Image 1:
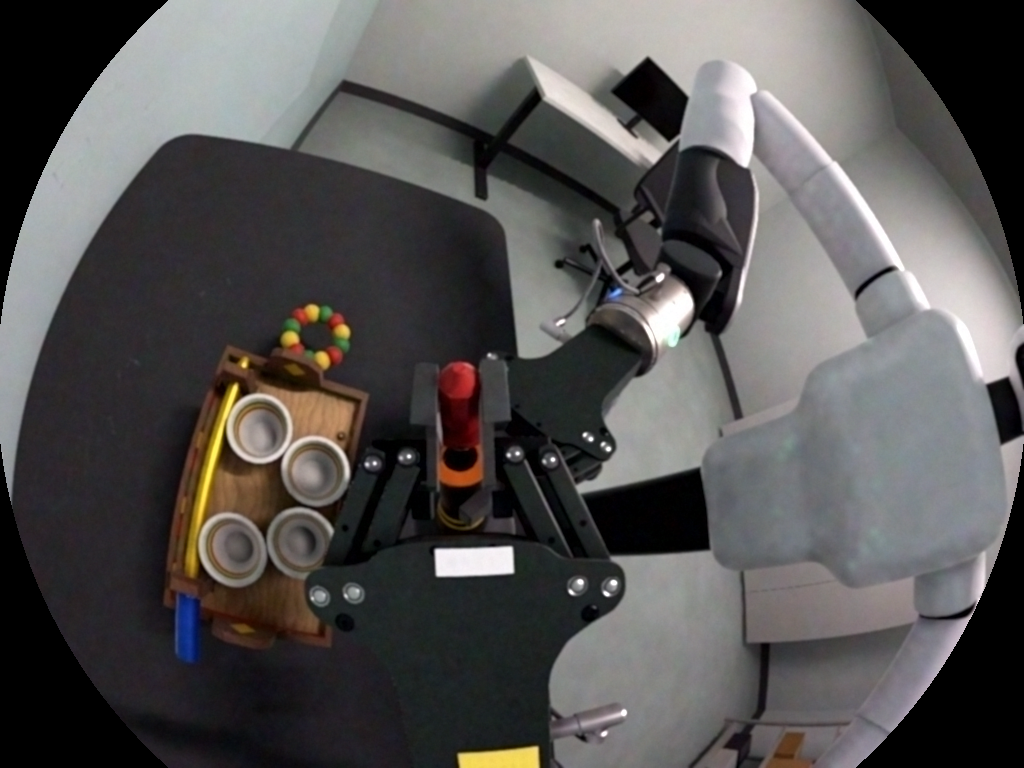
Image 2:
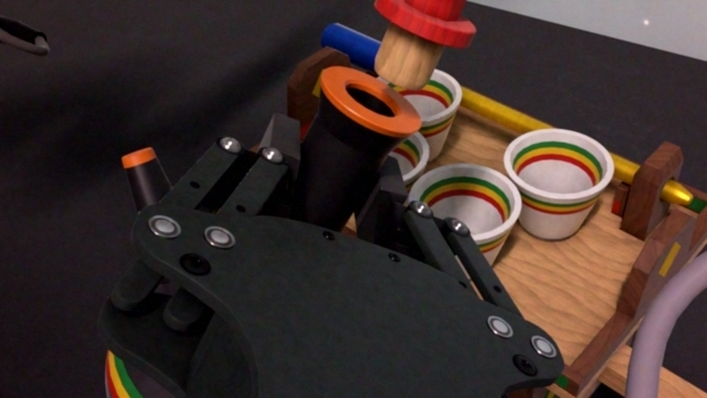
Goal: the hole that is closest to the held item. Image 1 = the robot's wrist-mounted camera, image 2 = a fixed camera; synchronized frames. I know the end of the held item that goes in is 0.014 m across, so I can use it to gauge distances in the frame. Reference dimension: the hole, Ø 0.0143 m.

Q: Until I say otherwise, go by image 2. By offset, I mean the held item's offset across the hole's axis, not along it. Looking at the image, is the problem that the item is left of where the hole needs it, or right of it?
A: It's right of it.

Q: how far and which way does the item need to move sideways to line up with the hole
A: 3.1 mm left

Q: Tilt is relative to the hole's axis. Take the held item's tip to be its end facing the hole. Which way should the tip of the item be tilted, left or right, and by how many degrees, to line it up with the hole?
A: Left, 6 degrees

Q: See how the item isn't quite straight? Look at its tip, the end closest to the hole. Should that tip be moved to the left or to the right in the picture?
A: Left

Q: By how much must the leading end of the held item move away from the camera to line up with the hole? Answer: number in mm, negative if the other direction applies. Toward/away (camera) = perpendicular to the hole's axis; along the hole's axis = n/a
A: 2.2

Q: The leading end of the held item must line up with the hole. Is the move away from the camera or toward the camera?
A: Away

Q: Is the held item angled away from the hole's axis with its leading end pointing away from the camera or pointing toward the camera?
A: Toward

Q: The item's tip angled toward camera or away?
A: toward
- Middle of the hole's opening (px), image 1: (459, 455)
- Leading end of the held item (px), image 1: (460, 437)
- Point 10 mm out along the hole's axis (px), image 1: (458, 442)
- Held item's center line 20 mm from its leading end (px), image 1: (459, 411)
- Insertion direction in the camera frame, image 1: [-0.10, 0.66, 0.74]
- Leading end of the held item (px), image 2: (398, 78)
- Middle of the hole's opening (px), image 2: (372, 98)
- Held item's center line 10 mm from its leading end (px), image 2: (414, 40)
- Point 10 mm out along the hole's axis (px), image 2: (392, 64)
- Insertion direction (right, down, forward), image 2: [-0.45, 0.76, 0.47]
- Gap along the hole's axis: 8.3 mm
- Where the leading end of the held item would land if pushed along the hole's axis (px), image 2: (382, 107)
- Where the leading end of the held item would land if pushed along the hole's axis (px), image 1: (460, 448)

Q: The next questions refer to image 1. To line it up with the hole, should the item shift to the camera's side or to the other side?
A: the camera's side

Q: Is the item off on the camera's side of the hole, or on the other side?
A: the other side
